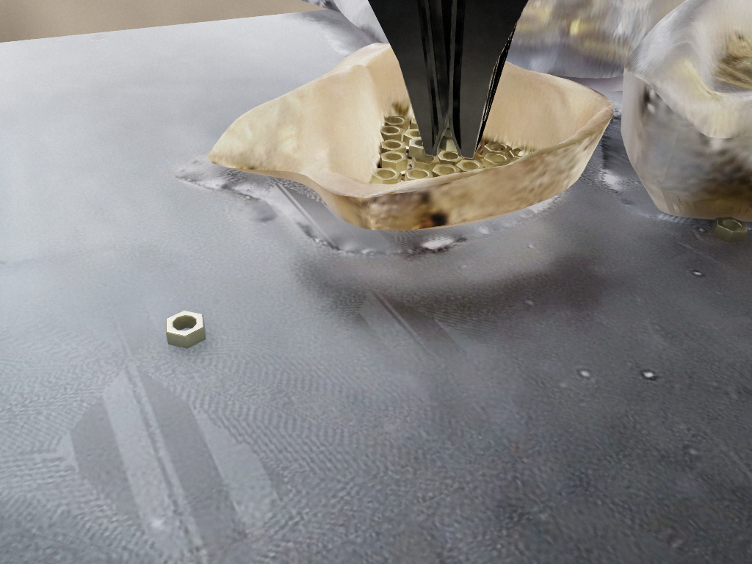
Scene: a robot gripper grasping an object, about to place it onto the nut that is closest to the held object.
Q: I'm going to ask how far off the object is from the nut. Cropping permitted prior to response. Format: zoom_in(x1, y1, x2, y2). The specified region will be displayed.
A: zoom_in(390, 110, 490, 210)
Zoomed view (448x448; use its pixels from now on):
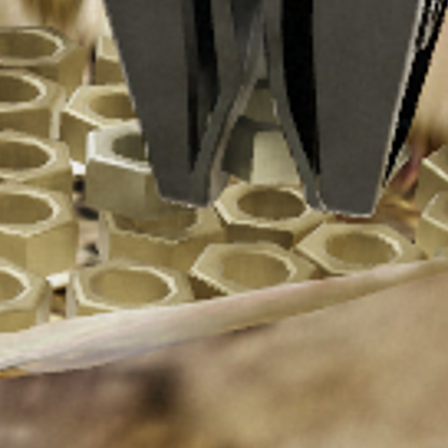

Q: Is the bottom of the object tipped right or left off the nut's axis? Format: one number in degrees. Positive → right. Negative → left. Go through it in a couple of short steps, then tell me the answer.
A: Bottom at (267, 156)
10 mm back along its center line: (279, 13)
If it were straight, that would be at (284, 10)
The difference has a component of 4.7 px left
At about 15.81 px/mm, that's 4.7 / 15.81 = 0.3 mm
Its tail end leans asin(0.3 / 10) = 2° that way, so its bottom points right
Final answer: 2
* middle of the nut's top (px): (254, 267)
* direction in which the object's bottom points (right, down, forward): [0.00, 0.78, 0.63]
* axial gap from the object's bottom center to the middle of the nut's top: 8.2 mm
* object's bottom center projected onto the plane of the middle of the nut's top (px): (255, 269)
